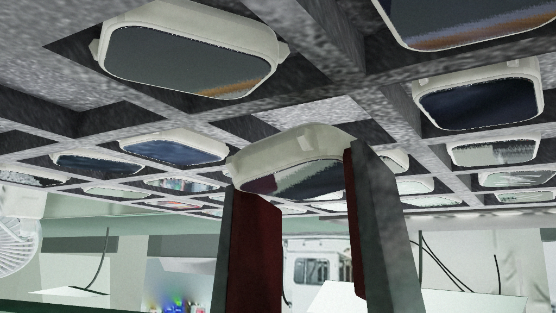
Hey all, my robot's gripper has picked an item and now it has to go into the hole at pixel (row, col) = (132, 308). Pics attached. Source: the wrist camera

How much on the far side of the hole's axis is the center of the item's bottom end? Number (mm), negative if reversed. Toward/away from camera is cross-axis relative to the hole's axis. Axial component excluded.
-30
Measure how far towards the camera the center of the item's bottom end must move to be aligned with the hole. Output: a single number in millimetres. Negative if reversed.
-30
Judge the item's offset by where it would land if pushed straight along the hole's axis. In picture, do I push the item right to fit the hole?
Yes
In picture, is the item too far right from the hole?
No
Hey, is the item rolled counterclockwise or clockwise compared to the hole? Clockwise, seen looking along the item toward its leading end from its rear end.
counterclockwise
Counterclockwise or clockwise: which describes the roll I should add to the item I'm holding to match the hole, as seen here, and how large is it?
Clockwise, 2°.
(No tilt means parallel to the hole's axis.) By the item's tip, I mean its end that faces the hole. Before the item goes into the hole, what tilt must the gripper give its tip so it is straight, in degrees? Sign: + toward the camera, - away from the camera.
+3°
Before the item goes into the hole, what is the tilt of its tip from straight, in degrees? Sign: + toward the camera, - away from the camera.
-3°
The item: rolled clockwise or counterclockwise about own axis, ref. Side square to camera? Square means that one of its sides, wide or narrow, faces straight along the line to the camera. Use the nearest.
counterclockwise
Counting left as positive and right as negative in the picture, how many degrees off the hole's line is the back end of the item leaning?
-11°
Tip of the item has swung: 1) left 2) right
1
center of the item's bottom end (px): (304, 147)
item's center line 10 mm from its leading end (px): (310, 176)
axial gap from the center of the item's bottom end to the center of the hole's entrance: 15 mm
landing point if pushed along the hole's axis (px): (305, 106)
